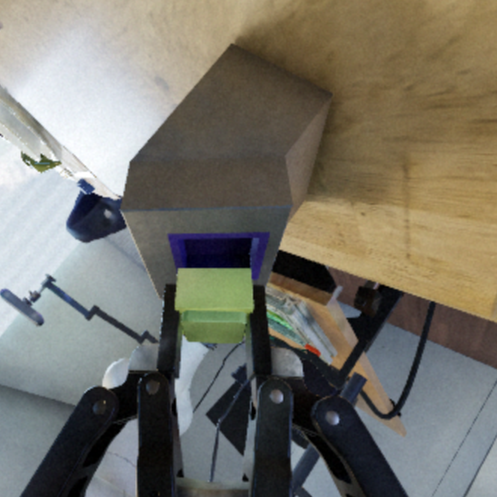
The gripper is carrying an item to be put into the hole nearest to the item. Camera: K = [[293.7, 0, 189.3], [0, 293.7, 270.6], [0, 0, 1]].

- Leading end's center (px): (214, 285)
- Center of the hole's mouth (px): (217, 259)
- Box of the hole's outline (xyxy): [177, 237, 259, 276]
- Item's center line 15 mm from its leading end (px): (213, 314)
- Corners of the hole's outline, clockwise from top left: (177, 239), (259, 237), (251, 276), (185, 276)
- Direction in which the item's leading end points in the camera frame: [0.05, -0.85, 0.53]
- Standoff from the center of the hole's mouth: 13.6 mm
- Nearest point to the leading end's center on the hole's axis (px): (218, 284)
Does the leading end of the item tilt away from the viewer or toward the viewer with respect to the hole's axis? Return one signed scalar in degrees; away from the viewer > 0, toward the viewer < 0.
4
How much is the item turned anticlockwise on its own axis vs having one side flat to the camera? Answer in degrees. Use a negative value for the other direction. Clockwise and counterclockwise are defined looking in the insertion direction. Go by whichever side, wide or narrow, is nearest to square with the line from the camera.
0
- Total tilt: 4°
